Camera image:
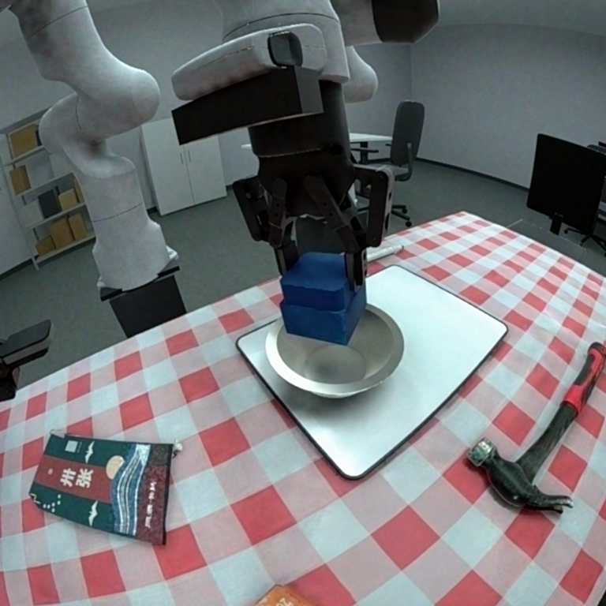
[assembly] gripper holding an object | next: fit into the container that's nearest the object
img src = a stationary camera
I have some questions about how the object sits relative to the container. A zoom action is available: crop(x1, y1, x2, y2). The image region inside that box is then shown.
crop(210, 220, 440, 450)
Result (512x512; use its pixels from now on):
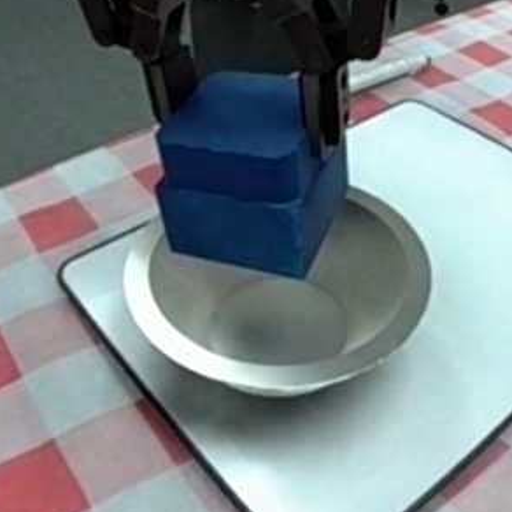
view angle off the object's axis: 51 deg

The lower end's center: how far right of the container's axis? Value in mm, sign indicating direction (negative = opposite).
-6.9

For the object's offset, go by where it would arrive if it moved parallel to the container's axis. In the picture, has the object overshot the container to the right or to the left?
It has overshot to the left.
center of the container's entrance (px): (278, 262)

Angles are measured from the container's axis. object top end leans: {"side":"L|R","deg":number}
{"side":"L","deg":6}

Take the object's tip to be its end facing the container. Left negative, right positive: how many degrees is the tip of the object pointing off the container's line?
6°
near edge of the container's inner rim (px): (279, 366)
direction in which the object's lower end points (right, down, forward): [0.17, 0.80, 0.58]

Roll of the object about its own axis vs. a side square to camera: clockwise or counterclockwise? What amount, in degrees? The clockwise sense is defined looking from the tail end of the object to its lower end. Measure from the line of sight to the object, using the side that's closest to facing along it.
28 deg clockwise

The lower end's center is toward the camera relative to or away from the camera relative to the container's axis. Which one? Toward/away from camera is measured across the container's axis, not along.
away

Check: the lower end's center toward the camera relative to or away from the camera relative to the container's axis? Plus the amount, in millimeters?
18.0 mm away
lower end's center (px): (262, 220)
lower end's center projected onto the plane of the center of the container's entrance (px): (263, 235)
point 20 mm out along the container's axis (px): (278, 227)
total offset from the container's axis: 19.3 mm
